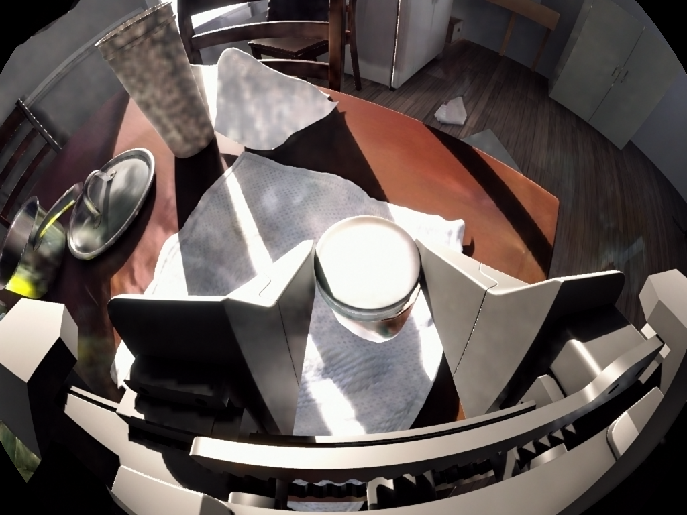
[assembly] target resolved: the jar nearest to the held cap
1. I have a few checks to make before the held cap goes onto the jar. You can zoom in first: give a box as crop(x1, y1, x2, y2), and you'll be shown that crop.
crop(270, 210, 450, 390)
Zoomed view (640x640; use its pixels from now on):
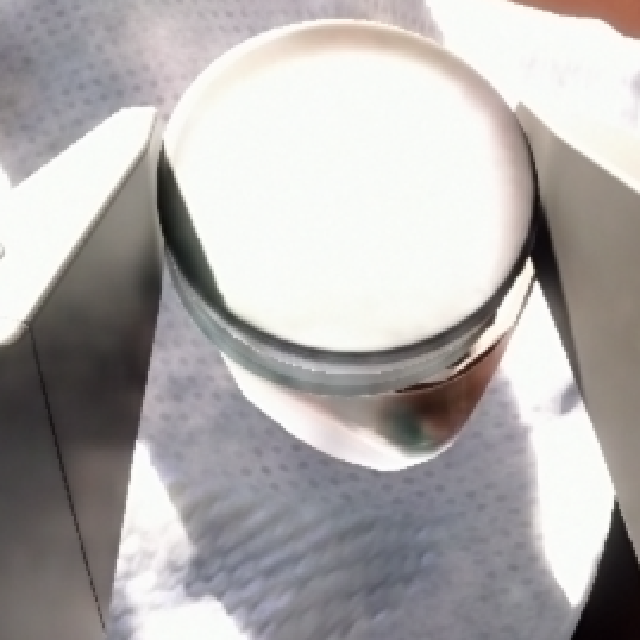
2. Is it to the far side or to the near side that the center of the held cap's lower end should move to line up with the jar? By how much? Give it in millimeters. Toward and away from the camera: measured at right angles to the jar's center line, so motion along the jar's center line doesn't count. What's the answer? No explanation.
far side, 3.4 mm
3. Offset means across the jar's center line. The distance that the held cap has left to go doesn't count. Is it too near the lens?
Yes
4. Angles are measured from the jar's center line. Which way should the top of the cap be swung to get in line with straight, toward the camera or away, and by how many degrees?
Toward the camera, 5°
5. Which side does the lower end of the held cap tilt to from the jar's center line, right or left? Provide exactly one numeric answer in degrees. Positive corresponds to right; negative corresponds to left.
0
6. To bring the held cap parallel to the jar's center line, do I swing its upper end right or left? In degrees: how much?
0°
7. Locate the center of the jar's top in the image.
(400, 236)
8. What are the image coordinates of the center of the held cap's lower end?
(341, 224)
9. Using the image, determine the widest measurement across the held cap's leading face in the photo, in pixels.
355 px
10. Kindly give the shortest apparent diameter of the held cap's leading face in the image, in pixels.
321 px
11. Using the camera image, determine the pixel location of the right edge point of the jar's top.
(536, 270)
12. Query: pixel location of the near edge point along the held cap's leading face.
(295, 392)
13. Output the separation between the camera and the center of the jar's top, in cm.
12.1 cm
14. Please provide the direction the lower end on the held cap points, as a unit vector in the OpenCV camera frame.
[-0.01, 0.47, 0.88]
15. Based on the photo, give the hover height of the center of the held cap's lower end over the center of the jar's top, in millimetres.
8.3 mm
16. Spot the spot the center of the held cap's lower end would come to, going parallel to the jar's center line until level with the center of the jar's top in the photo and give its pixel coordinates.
(338, 246)
